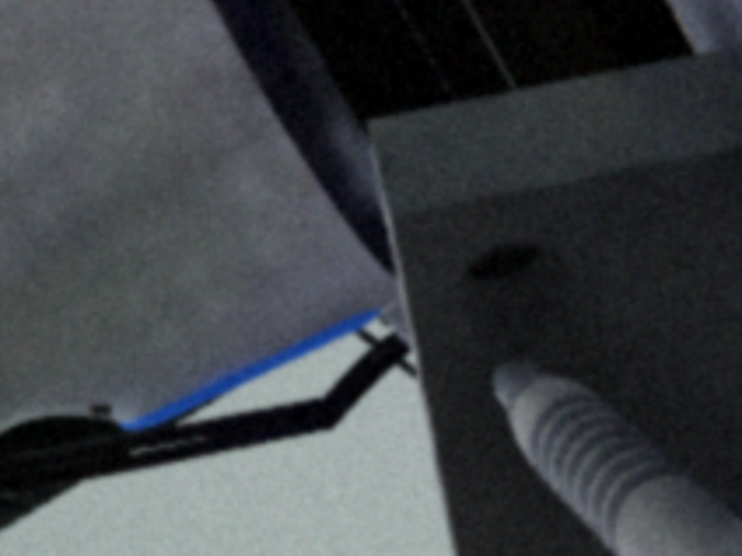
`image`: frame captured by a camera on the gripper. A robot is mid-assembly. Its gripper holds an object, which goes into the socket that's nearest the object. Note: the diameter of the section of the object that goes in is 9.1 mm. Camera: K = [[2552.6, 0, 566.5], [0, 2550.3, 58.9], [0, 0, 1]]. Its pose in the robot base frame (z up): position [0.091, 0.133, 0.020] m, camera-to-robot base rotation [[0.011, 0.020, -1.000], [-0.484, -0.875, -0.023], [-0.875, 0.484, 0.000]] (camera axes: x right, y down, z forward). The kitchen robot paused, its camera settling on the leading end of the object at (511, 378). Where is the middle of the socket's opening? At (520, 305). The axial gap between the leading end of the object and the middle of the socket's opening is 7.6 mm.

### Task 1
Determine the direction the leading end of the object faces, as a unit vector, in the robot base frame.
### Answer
[-0.96, 0.22, 0.18]
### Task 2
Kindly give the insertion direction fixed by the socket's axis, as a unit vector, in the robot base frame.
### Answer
[-0.96, 0.26, 0.00]
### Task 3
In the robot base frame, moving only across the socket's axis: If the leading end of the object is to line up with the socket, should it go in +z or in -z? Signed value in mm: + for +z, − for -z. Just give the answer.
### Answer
-4.0
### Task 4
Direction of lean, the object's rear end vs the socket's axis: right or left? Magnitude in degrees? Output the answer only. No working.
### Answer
10° right
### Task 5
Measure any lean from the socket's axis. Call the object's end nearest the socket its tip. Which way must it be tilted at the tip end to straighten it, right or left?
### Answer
right
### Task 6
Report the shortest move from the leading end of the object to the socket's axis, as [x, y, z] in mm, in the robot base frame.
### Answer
[0.9, 3.3, -4.0]
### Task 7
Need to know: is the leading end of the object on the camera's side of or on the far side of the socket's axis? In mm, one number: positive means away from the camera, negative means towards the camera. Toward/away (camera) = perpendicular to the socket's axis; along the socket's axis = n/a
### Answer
4.2
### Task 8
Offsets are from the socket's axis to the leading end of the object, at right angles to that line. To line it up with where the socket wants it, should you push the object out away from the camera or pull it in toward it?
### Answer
Pull in
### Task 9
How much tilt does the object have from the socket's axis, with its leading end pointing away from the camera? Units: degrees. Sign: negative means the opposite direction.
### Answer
4
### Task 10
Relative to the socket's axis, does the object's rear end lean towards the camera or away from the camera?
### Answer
towards
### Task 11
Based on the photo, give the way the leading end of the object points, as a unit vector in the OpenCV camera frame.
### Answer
[-0.27, -0.12, 0.95]
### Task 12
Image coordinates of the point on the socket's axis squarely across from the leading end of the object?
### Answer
(529, 331)
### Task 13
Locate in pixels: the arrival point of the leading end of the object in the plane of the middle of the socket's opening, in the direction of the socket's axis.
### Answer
(502, 351)
